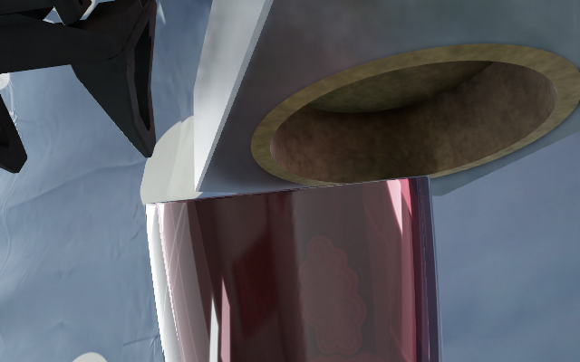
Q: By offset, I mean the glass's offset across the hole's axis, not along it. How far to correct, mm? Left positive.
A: -34 mm

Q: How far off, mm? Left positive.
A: 34 mm

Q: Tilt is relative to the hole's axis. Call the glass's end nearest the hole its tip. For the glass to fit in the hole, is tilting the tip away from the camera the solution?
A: Yes

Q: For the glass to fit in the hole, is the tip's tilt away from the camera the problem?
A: No

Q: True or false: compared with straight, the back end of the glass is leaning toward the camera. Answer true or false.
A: false

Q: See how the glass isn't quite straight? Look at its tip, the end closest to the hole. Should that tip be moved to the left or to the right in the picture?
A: Left

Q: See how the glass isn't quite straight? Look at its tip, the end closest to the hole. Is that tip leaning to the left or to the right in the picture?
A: Right

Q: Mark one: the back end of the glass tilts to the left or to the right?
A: left
